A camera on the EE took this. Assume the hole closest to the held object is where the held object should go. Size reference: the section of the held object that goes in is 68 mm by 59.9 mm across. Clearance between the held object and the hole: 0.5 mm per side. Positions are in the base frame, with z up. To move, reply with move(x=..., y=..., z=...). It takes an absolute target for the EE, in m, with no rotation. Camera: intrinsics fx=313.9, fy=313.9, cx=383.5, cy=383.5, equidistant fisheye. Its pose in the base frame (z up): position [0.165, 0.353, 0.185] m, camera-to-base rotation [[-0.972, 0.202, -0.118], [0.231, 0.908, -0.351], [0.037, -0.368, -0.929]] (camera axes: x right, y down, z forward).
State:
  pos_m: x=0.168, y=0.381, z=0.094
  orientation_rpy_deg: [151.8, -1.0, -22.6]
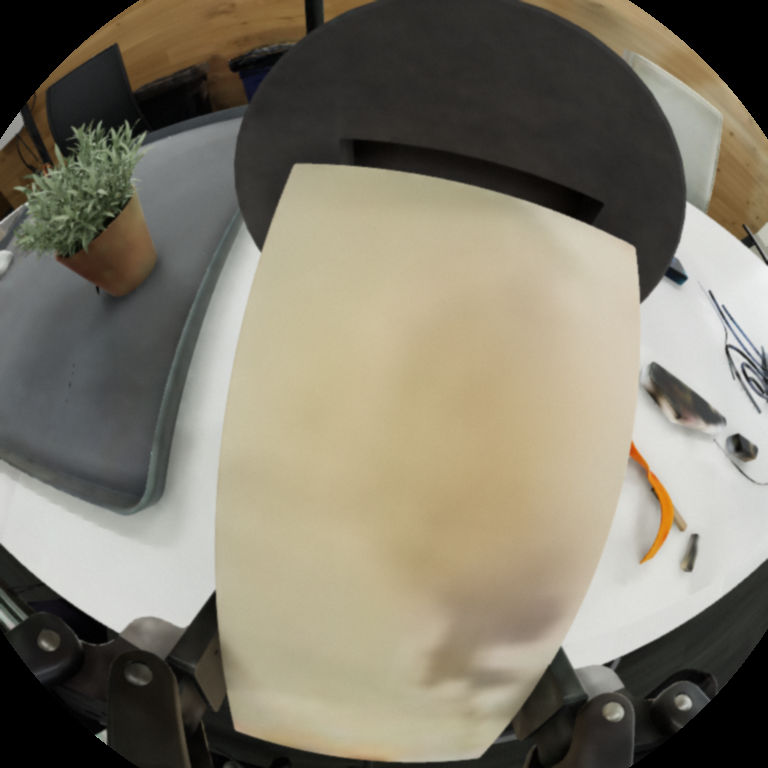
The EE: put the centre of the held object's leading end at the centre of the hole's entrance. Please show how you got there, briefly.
Now at x=0.168, y=0.381, z=0.094
Move by x=-0.008, y=-0.012, z=-0.008
x: 0.168 - 0.008 = 0.160
y: 0.381 - 0.012 = 0.369
z: 0.094 - 0.008 = 0.086
Final answer: move(x=0.160, y=0.369, z=0.086)
